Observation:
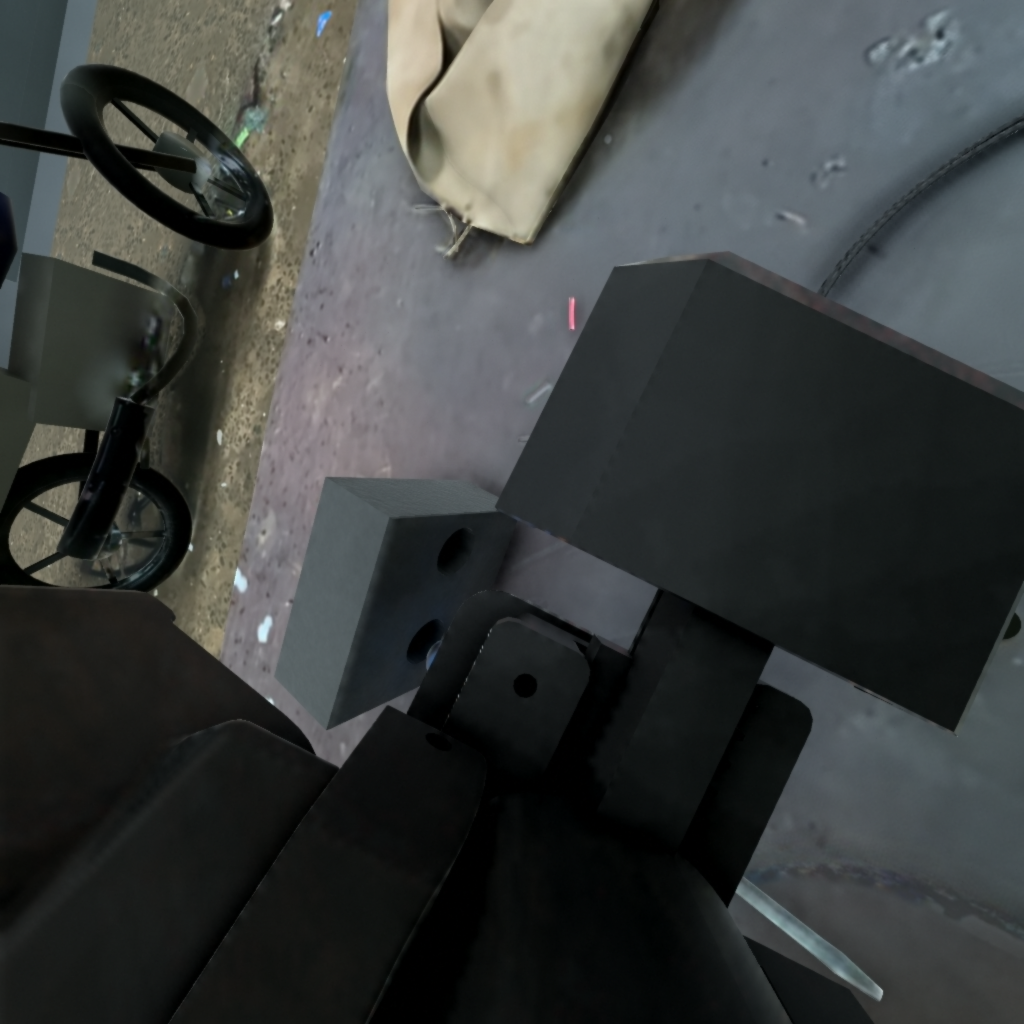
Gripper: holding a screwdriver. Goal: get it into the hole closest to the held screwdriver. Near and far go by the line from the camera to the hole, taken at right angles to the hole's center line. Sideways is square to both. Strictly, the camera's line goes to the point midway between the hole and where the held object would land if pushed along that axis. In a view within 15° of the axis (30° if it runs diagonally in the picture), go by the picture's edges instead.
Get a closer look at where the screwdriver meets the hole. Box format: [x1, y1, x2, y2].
[390, 590, 490, 690]
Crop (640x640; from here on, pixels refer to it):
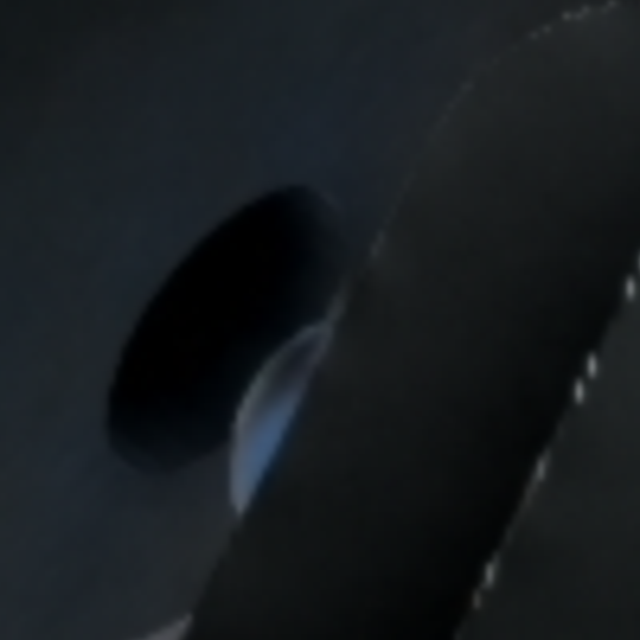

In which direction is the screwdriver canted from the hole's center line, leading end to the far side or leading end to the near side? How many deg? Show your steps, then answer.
If it were straight, the screwdriver would be seen about 63° from end-on
It's seen about 59° from end-on
Its tail end leans 63 - 59 = 4° to the near side, so its leading end points to the far side
Final answer: Far side, 4 degrees

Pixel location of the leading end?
[289, 387]

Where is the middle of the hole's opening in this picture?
[230, 330]

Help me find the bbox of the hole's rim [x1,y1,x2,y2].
[104, 185, 347, 475]

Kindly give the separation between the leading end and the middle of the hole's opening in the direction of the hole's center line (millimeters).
5.2 mm

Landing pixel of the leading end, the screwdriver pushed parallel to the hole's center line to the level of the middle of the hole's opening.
[224, 337]
